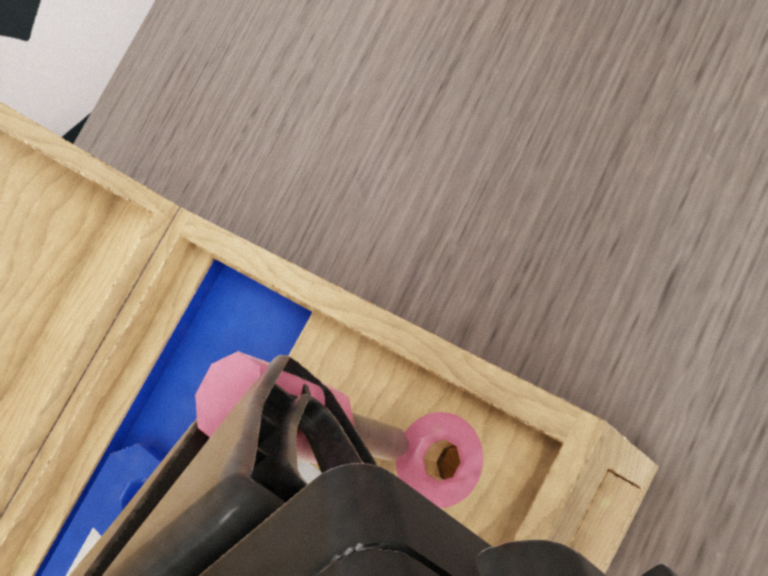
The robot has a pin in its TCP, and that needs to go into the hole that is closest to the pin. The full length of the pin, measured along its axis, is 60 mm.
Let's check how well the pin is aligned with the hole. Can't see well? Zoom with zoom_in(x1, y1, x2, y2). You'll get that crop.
zoom_in(320, 390, 490, 560)
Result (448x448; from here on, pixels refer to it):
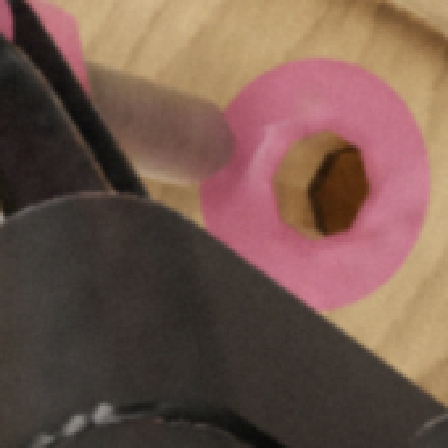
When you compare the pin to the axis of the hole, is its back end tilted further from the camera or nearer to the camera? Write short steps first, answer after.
Leading end at x=211, y=146
10 mm back along its center line: x=154, y=130
If it were straight, that would be at x=161, y=129
The difference has a component of 6.9 px further from the camera
At about 10.21 px/mm, that's 6.9 / 10.21 = 0.7 mm
Its back end leans asin(0.7 / 10) = 4° that way, so its leading end points nearer to the camera
Final answer: Further
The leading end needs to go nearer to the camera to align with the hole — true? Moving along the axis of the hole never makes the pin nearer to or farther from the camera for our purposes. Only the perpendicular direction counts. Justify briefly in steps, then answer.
Leading end at x=211, y=146, hole at x=311, y=182
Gap along the axis ≈ 1.4 mm
Pushed straight in, it lands at x=218, y=148
Its miss has a component of 99.3 px further from the camera
Scale that way ≈ 10.14 px/mm
Offset = 99.3 / 10.14 = 9.8 mm
Final answer: Yes
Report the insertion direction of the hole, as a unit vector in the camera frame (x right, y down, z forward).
[0.45, 0.32, 0.83]
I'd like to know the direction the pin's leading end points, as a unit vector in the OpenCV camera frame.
[0.51, 0.31, 0.80]
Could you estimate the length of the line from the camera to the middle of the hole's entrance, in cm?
17.4 cm
